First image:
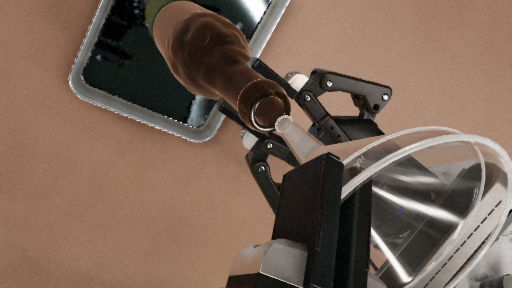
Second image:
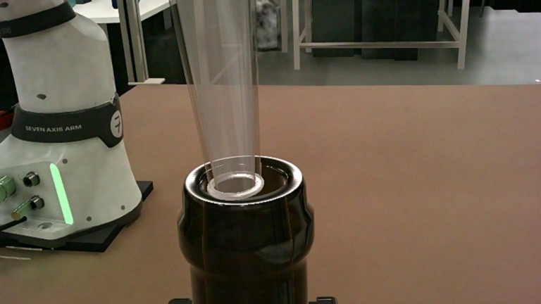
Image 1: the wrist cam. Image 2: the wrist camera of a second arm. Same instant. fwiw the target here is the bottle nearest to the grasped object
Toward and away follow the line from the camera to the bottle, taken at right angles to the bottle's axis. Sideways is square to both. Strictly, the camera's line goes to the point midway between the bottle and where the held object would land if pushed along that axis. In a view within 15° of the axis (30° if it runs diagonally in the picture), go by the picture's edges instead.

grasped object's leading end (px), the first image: (283, 123)
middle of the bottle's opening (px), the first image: (270, 112)
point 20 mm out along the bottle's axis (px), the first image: (284, 125)
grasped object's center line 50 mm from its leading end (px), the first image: (323, 166)
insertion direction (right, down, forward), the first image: [-0.35, -0.44, 0.83]
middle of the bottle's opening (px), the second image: (243, 178)
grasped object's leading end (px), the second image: (236, 188)
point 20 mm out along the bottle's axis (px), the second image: (238, 96)
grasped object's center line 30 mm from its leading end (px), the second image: (219, 51)
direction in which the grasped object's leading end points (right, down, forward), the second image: [0.09, 0.92, 0.39]
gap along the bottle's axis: 2.7 mm
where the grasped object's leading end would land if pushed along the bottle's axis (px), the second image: (236, 199)
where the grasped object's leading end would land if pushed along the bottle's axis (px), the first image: (281, 122)
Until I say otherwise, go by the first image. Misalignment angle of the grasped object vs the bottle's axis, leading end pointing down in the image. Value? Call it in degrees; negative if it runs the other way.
-2
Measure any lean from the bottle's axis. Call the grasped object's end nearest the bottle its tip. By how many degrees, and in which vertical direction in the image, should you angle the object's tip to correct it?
2° down
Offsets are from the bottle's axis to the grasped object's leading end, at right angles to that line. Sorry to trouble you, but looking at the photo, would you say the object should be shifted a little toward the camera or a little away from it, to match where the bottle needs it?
toward
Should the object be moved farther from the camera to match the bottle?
No
